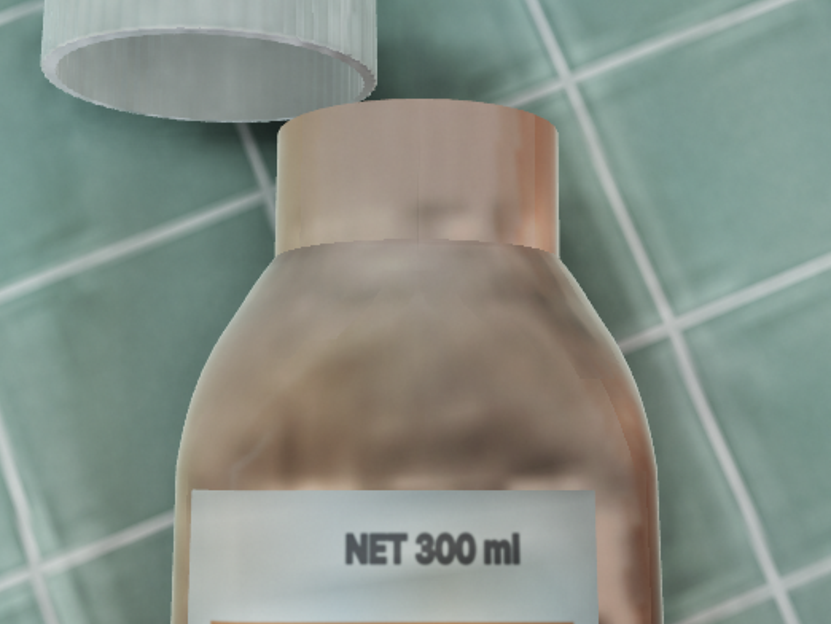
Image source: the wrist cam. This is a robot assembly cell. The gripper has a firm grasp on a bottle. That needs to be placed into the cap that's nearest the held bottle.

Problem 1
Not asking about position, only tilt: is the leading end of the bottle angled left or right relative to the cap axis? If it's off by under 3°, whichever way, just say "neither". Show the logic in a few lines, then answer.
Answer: Leading end at [417, 138]
50 mm back along its center line: [416, 553]
If it were straight, that would be at [418, 551]
The difference has a component of 3.0 px left
At about 8.46 px/mm, that's 3.0 / 8.46 = 0.4 mm
Its rear end leans asin(0.4 / 50) = 0° that way
Answer: neither
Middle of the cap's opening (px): [213, 82]
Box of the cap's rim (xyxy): [54, 34, 362, 119]
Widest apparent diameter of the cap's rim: 309 px
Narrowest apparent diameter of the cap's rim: 85 px
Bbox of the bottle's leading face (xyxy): [278, 98, 556, 169]
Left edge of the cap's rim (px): [57, 78]
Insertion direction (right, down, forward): [0.00, -0.99, 0.14]
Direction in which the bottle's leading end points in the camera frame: [0.01, -0.99, 0.16]
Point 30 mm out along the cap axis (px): [207, 322]
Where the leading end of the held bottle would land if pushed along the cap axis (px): [417, 83]
